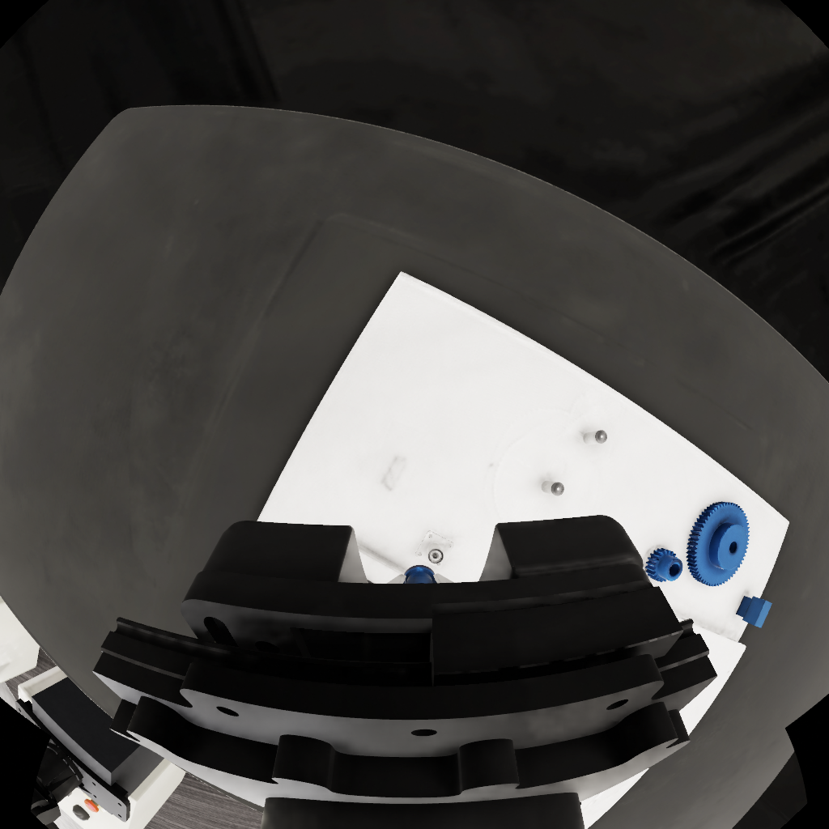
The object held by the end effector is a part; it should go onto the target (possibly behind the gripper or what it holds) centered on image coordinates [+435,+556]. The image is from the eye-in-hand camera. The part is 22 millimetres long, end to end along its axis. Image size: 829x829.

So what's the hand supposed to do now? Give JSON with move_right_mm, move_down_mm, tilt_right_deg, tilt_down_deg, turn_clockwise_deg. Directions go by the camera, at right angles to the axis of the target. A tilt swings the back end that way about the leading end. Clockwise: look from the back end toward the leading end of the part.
{"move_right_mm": 8.9, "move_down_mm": -0.5, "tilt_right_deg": -1, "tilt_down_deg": -14, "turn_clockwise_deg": 0}
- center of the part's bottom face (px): (419, 577)
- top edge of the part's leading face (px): (419, 564)
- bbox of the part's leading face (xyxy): [403, 564, 435, 591]
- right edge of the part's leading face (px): (435, 577)
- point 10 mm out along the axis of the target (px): (436, 561)
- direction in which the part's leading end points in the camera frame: [0.00, -0.13, 0.99]

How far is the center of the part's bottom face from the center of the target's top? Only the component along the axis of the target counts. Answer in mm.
Unclear when looking along the axis: probably 32 to 54 mm. A look from the side would settle it.
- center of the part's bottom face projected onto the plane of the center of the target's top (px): (419, 557)
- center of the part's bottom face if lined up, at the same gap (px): (439, 576)
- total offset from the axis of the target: 8.9 mm
